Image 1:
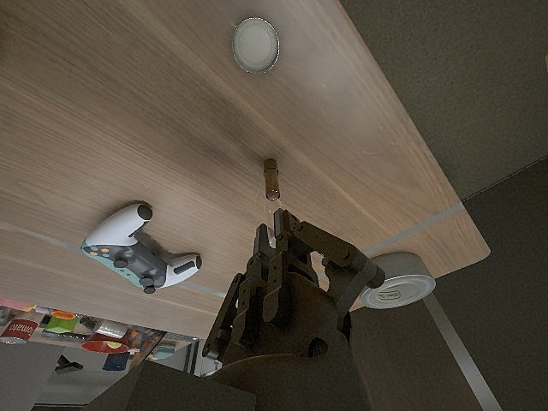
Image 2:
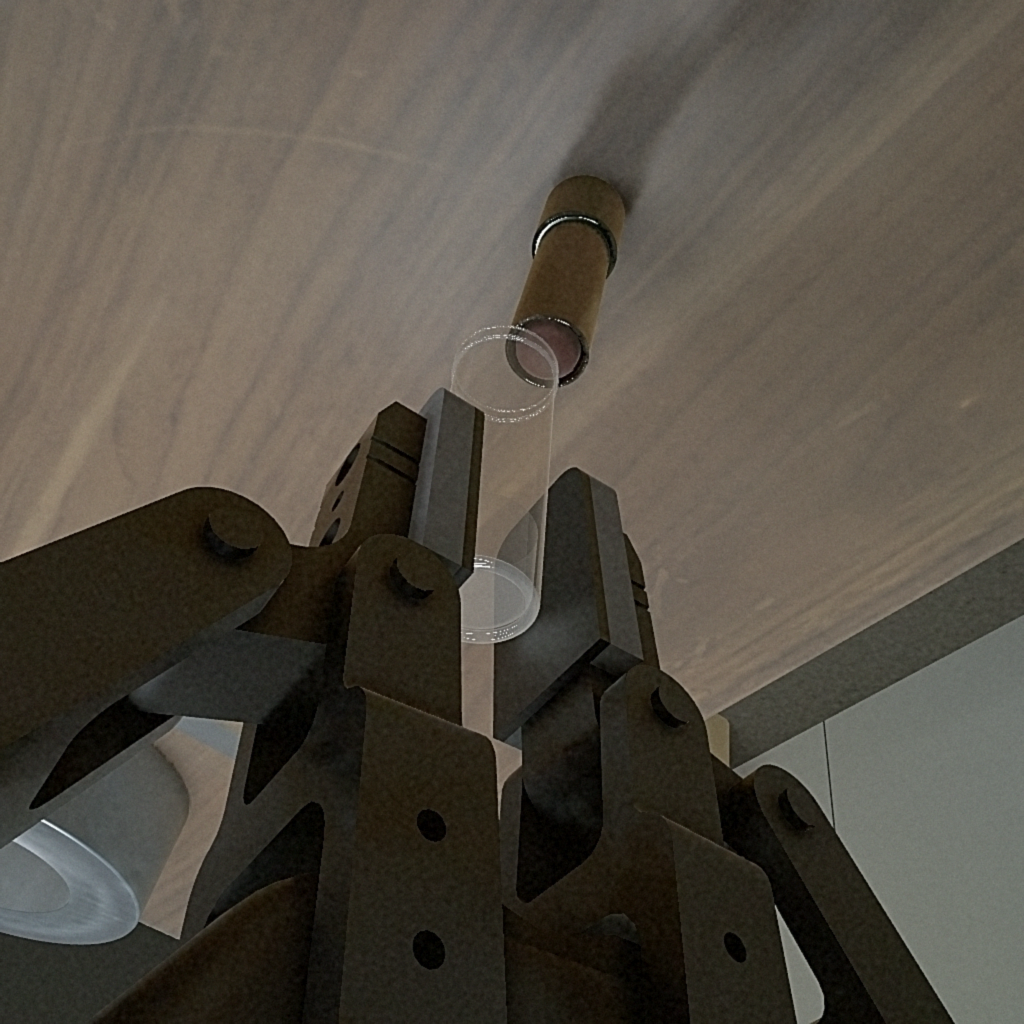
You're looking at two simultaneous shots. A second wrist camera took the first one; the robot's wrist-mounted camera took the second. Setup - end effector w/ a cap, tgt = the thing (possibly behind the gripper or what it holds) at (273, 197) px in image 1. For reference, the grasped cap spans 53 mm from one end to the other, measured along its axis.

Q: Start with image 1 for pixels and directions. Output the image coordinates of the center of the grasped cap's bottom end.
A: (272, 204)
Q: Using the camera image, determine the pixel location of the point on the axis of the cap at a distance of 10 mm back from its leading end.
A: (273, 210)
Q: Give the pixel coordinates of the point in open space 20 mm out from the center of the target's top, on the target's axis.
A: (274, 211)
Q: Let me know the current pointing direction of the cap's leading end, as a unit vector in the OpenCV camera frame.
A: [-0.12, -0.61, 0.78]
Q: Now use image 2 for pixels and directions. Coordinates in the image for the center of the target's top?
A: (544, 362)
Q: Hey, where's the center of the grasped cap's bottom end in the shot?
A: (505, 369)
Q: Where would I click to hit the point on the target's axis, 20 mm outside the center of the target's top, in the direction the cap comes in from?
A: (525, 430)
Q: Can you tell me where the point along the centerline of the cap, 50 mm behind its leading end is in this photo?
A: (476, 590)
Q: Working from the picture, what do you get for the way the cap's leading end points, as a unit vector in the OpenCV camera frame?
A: [0.07, -0.70, 0.72]
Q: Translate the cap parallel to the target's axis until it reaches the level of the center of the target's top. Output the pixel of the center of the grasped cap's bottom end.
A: (509, 358)
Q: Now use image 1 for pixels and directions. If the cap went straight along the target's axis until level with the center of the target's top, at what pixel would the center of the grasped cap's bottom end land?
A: (272, 202)
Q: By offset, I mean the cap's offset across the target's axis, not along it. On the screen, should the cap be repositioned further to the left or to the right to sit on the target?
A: It should be repositioned further to the right.
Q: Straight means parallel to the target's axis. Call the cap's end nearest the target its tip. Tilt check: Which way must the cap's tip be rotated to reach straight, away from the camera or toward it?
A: The tip must be rotated 5° toward the camera.
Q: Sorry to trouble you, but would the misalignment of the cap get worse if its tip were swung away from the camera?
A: Yes
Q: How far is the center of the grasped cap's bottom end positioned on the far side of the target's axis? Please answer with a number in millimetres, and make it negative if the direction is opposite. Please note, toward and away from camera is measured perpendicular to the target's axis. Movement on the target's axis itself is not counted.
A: +5.9
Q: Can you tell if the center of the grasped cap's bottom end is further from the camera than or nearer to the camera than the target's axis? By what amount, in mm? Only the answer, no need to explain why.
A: further, 5.9 mm
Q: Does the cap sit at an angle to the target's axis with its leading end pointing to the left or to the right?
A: left
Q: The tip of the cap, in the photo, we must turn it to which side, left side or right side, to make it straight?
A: right
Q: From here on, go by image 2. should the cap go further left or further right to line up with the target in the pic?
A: further right
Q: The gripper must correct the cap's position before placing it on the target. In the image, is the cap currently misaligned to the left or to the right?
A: To the left
